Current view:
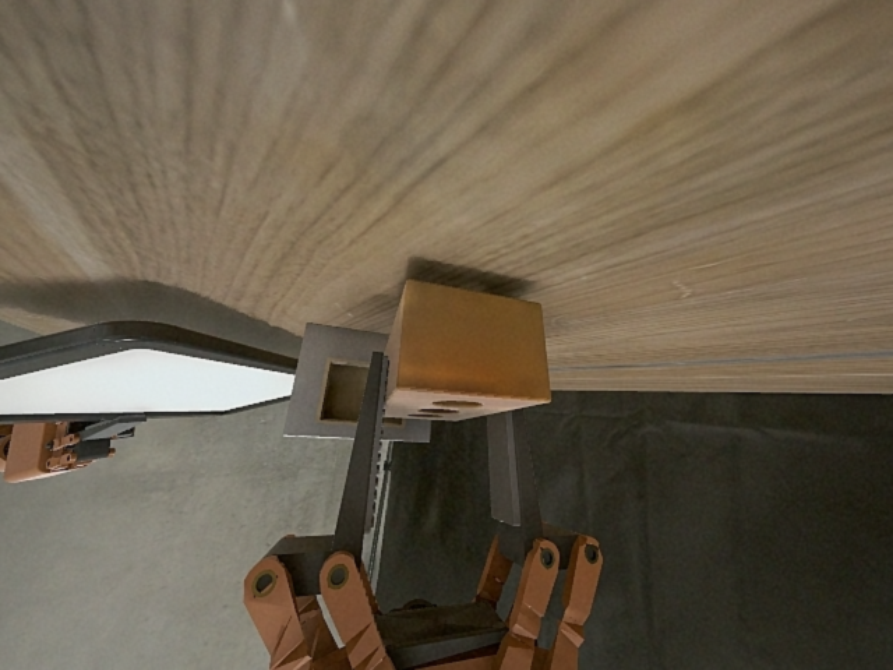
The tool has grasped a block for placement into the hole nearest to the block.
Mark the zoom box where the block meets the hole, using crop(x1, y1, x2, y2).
crop(200, 260, 500, 560)
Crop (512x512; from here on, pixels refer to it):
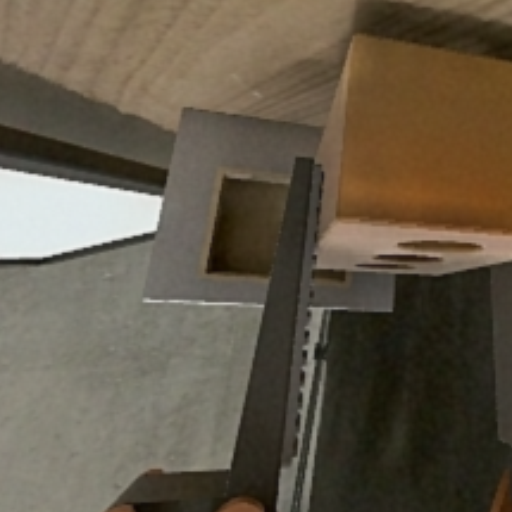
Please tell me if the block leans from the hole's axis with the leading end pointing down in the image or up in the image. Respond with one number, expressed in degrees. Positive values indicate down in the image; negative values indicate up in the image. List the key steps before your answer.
Leading end at [375, 221]
50 mm back along its center line: [410, 193]
If it were straight, that would be at [411, 215]
The difference has a component of 22.6 px up in the image
At about 3.49 px/mm, that's 22.6 / 3.49 = 6.5 mm
Its back end leans asin(6.5 / 50) = 7° that way, so its leading end points down in the image
Final answer: 7
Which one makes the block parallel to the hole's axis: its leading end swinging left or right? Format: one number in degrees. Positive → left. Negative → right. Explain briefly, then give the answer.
Leading end at [375, 221]
50 mm back along its center line: [410, 193]
If it were straight, that would be at [411, 215]
The difference has a component of 1.4 px left
At about 3.32 px/mm, that's 1.4 / 3.32 = 0.4 mm
Its back end leans asin(0.4 / 50) = 0° that way
Final answer: 0
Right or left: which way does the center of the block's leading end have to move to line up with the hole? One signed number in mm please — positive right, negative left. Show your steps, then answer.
Leading end at [375, 221], hole at [284, 227]
Gap along the axis ≈ 33.0 mm
Pushed straight in, it lands at [360, 223]
Its miss has a component of 75.2 px right
Scale that way ≈ 2.31 px/mm
Offset = 75.2 / 2.31 = 32.6 mm
Final answer: -32.6
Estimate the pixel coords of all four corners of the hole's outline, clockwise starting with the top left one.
[223, 172], [355, 187], [344, 282], [204, 274]
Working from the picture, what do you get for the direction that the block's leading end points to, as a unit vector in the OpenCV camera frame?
[-0.29, 0.34, 0.90]
